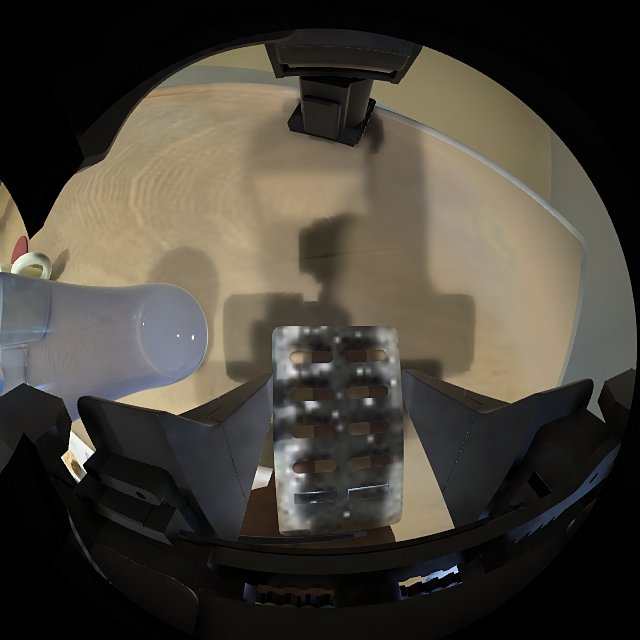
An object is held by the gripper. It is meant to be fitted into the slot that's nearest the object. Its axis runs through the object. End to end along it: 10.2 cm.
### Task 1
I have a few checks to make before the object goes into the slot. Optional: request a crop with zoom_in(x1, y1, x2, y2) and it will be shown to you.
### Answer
zoom_in(160, 250, 480, 570)
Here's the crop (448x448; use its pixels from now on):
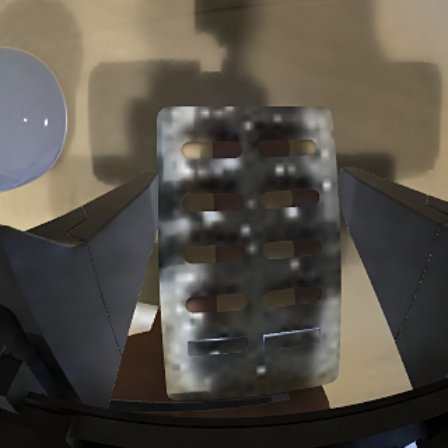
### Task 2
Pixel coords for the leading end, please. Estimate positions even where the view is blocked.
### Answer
(255,395)
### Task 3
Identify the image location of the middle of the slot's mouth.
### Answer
(182,408)
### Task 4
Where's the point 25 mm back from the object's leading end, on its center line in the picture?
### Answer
(255,335)
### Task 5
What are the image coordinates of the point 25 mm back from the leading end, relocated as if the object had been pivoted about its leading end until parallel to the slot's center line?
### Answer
(256,347)
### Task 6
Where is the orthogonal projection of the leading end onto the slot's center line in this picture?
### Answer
(182,405)
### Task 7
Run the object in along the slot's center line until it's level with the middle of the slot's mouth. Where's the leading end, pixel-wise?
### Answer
(255,398)
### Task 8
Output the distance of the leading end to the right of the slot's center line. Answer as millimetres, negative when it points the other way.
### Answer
25
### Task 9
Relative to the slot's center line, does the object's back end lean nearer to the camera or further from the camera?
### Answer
Further
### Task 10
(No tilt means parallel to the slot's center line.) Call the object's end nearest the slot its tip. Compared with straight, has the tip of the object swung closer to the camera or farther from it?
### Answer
closer
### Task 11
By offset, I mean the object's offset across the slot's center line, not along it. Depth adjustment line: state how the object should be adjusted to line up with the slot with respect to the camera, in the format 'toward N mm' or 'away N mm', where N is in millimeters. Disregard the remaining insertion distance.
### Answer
toward 3 mm
